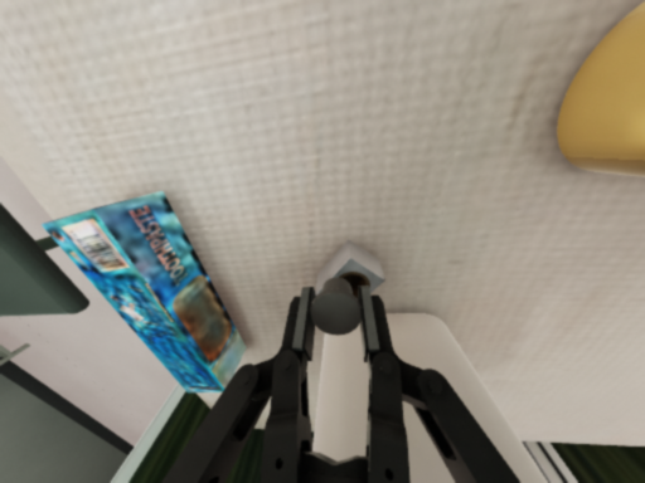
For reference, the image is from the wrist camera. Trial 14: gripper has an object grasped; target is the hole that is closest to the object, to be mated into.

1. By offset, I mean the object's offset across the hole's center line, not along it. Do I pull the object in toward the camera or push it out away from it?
Push it out away from the camera, 10.6 mm.
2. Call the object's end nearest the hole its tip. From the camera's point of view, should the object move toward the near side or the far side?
Toward the far side.
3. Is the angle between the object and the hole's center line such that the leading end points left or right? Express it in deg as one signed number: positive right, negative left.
1
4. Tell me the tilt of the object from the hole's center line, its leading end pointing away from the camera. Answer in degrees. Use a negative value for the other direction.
9
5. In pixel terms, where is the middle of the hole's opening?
(352, 285)
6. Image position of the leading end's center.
(337, 289)
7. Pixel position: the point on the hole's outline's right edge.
(366, 285)
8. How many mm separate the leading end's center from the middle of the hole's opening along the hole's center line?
15.8 mm
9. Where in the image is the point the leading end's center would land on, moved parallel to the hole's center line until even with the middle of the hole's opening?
(337, 275)
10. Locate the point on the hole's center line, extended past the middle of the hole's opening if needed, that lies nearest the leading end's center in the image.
(353, 300)
